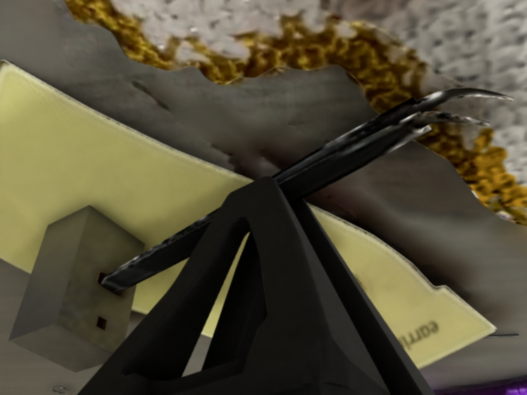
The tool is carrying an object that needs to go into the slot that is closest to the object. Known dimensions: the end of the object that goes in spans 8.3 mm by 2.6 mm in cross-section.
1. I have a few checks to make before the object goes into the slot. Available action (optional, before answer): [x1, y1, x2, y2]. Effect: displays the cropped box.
[50, 220, 190, 360]
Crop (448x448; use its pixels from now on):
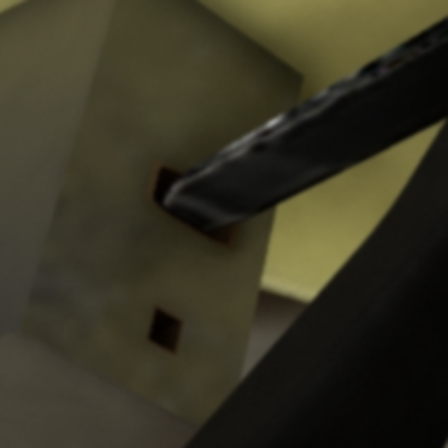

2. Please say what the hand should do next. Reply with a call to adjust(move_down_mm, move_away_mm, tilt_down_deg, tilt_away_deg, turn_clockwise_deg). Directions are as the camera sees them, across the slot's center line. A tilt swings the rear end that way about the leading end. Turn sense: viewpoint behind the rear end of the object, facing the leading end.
adjust(-0.2, 4.5, 6, -6, 1)
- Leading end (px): (186,211)
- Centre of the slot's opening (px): (195,205)
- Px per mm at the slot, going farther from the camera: 7.2
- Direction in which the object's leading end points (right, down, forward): [-0.81, 0.44, 0.38]
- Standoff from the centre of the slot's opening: 3 mm
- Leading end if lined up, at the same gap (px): (217,197)
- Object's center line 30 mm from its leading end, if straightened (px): (418,121)
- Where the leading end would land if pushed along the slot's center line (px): (164,220)
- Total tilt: 8 degrees
